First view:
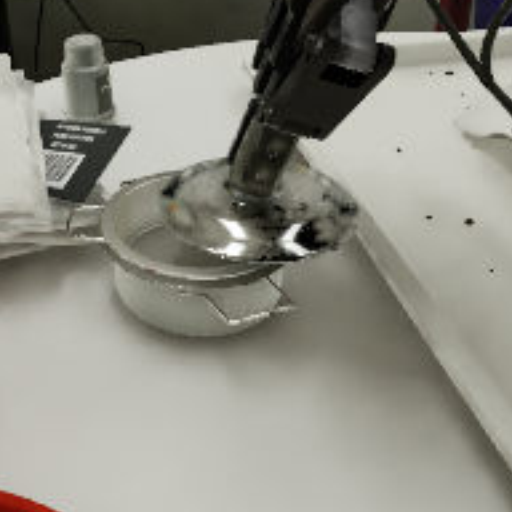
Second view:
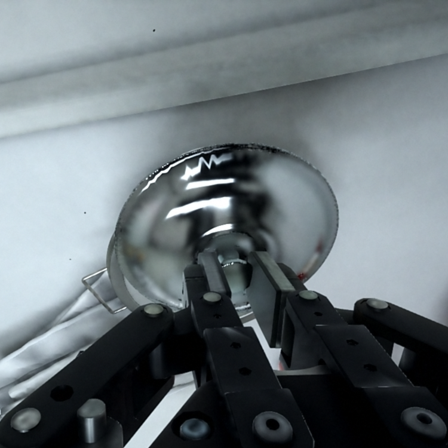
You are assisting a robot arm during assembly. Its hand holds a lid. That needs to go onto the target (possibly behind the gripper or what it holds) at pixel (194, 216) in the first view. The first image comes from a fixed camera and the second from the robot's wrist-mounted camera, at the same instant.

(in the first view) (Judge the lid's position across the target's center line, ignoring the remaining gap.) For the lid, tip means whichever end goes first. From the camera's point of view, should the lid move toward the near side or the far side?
Toward the far side.
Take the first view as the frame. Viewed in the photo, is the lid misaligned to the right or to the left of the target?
Right
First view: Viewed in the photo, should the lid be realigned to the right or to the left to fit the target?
Left
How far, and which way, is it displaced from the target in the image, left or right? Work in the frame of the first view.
29 mm right
